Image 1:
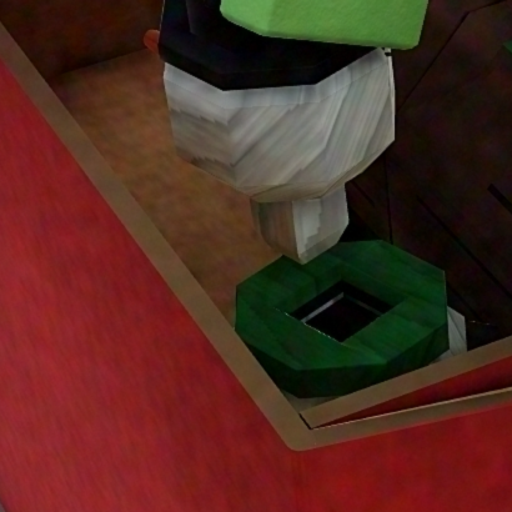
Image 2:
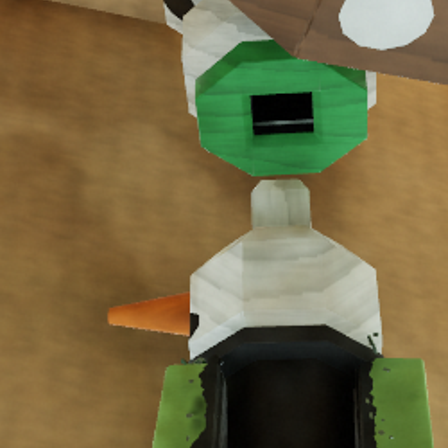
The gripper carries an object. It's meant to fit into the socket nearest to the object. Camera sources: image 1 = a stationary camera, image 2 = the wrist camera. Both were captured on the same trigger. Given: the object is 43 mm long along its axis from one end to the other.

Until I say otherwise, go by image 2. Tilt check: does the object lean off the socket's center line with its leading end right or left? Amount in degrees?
0°
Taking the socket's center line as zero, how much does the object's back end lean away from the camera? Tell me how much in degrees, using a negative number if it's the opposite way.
1
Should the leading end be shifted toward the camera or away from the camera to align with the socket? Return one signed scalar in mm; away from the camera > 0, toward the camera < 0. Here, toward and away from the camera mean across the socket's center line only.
-3.8
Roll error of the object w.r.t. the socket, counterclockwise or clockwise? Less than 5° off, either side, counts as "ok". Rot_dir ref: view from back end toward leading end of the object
ok
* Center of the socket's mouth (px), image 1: (340, 302)
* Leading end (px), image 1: (304, 246)
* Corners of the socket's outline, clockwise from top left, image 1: (278, 306), (340, 266), (401, 297), (340, 339)
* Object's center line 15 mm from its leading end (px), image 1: (289, 137)
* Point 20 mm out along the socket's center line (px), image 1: (325, 160)
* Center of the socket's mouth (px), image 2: (282, 120)
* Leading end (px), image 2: (280, 190)
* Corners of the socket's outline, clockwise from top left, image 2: (245, 98), (316, 94), (318, 141), (249, 145)
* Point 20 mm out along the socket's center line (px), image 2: (287, 232)
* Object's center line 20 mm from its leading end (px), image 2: (284, 314)
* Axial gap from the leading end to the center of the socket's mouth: 9.8 mm
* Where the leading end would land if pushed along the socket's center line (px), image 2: (278, 138)
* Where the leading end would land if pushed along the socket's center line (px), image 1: (312, 314)
